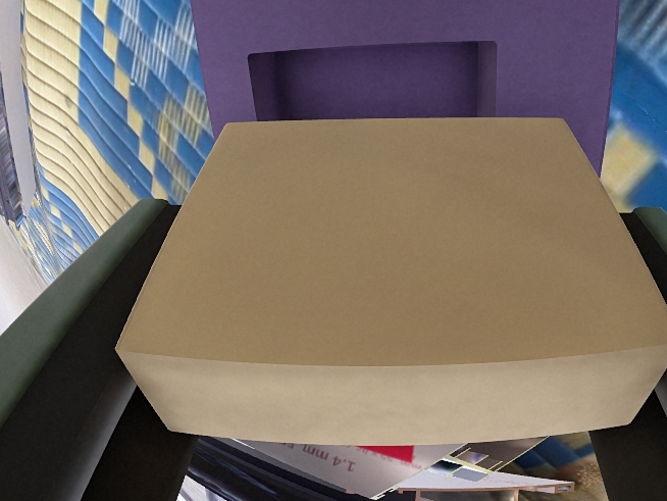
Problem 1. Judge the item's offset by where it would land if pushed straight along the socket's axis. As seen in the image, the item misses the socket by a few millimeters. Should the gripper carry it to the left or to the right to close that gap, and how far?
To the left, 4 mm

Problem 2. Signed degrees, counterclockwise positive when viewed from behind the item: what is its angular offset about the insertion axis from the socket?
-2

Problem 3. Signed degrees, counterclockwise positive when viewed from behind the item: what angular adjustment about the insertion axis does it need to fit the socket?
+2

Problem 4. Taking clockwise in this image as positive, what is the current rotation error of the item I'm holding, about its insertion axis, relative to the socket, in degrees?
+2°

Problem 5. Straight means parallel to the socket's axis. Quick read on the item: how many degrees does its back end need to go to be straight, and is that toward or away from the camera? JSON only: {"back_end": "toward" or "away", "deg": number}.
{"back_end": "toward", "deg": 6}

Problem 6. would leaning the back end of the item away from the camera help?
no

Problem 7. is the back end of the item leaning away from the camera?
yes
